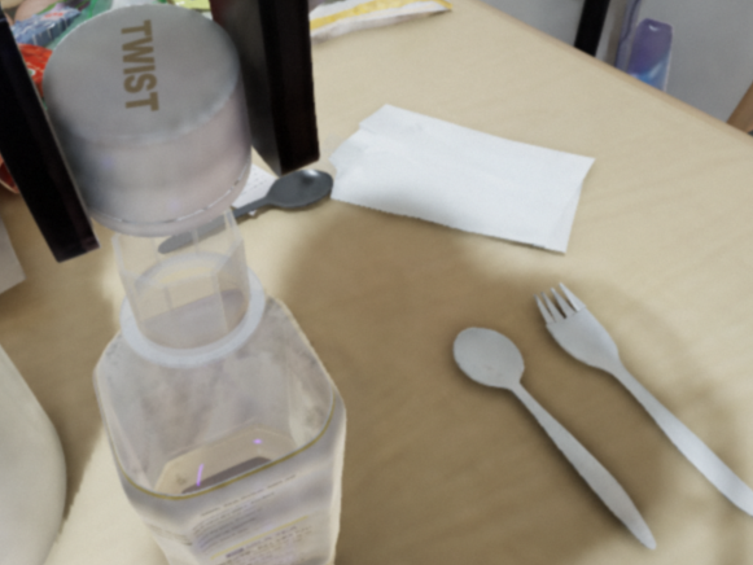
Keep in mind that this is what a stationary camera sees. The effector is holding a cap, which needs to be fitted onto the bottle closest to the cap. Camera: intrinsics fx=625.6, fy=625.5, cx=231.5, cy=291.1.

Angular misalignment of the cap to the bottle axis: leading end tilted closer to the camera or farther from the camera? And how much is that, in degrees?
farther, 12.8°
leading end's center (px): [161, 162]
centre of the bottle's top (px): [176, 238]
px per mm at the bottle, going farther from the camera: 3.4
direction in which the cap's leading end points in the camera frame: [0.06, 0.48, 0.87]
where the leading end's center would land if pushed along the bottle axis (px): [179, 237]
